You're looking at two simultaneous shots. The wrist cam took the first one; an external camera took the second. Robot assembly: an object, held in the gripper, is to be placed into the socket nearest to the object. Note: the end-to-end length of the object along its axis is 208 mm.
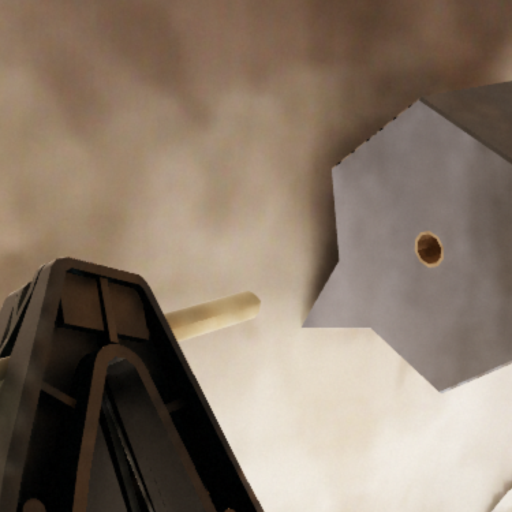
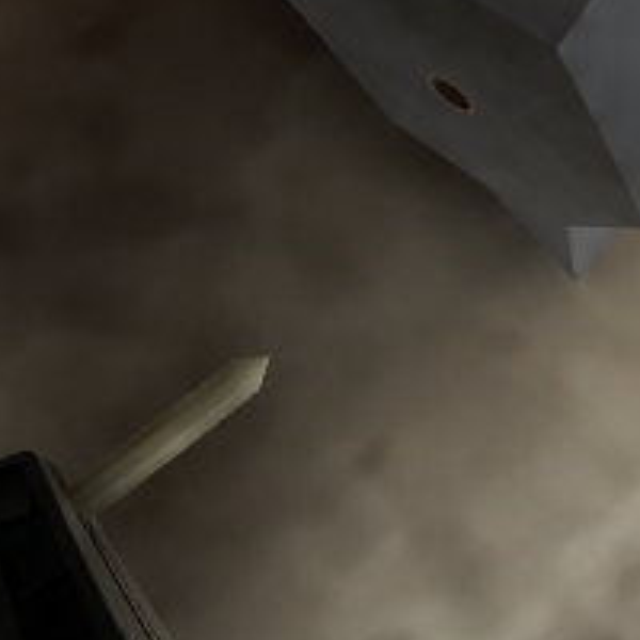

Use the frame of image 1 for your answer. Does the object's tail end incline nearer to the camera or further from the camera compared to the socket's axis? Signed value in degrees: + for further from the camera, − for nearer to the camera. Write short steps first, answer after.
Leading end at (261, 300)
10 mm back along its center line: (216, 314)
If it were straight, that would be at (203, 318)
The difference has a component of 10.8 px nearer to the camera
At about 4.23 px/mm, that's 10.8 / 4.23 = 2.6 mm
Its tail end leans asin(2.6 / 10) = 15° that way, so its leading end points further from the camera
So: -15
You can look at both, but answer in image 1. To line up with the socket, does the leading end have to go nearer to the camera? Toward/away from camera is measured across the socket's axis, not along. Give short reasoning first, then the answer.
Image 1: leading end at (261, 300), socket at (428, 249)
Image 2: leading end at (269, 354), socket at (451, 94)
Let g be the gap along the axis, d the offset away from image 1's camera, and s the offset downward in image 1
s ≈ 0.1 mm
In image 1 it looks 23.9 mm out along the axis: 0.68 g + 0.73 d = 23.9
In image 2 it looks 30.0 mm out along the axis: 0.95 g + 0.25 d - 0.21 s = 30.0
Solving: g = 30.4 mm, d = 4.4 mm
So: yes
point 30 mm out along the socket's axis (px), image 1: (281, 294)
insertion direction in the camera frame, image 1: [0.81, -0.17, 0.56]
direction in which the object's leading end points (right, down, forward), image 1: [0.65, -0.09, 0.75]
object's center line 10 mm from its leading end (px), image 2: (189, 419)
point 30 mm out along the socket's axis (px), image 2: (252, 334)
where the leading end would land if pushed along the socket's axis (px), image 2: (465, 118)
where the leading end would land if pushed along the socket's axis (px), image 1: (410, 255)
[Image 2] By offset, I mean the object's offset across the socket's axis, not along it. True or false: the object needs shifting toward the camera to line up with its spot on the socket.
True
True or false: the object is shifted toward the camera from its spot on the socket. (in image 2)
False
